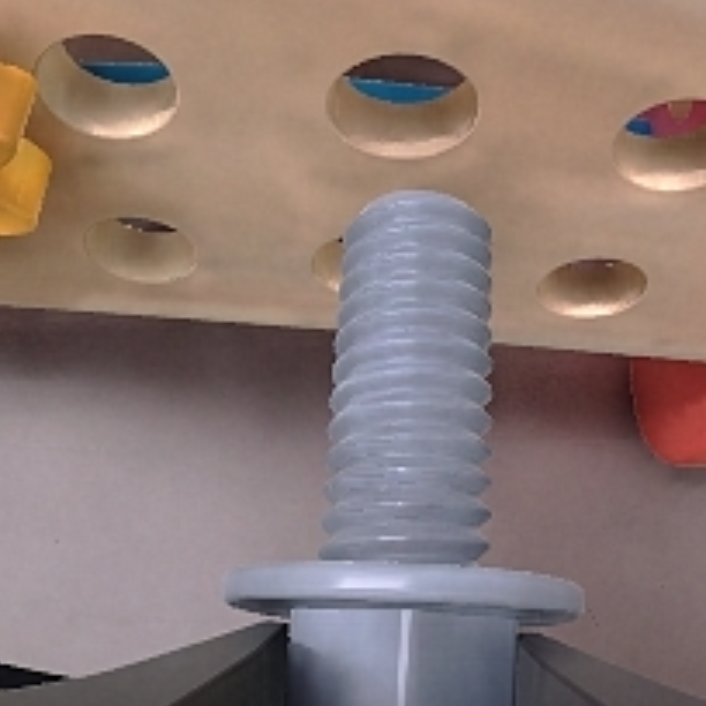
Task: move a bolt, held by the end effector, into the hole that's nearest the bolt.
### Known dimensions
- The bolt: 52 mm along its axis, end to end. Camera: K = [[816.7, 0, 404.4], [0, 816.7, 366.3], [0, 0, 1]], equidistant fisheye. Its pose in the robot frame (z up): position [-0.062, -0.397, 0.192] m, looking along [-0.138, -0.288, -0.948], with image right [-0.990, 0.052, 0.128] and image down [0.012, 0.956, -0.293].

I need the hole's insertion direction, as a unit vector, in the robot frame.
[-0.09, -0.98, -0.16]

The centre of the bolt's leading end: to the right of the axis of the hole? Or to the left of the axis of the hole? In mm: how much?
Right, 2 mm

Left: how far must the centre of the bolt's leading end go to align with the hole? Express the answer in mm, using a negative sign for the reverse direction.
+2

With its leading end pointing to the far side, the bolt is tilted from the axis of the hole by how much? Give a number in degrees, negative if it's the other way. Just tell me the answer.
-5

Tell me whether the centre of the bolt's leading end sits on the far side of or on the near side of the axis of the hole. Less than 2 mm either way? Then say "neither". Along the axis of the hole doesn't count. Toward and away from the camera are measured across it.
Far side

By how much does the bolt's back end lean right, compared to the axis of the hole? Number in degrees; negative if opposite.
-1

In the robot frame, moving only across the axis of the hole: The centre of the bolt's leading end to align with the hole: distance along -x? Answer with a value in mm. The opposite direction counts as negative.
-3

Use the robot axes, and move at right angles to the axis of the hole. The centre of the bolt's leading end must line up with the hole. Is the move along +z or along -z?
+z

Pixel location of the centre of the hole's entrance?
[402, 108]

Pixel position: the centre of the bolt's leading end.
[422, 222]

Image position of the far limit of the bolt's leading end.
[421, 254]

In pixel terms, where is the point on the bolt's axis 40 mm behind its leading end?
[407, 601]

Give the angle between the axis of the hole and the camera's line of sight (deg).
45°

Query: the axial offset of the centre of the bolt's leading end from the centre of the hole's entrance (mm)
14 mm

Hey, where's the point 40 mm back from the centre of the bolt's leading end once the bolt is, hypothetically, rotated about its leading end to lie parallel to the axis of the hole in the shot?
[419, 597]

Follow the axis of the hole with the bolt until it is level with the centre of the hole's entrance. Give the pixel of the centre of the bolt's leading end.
[423, 127]
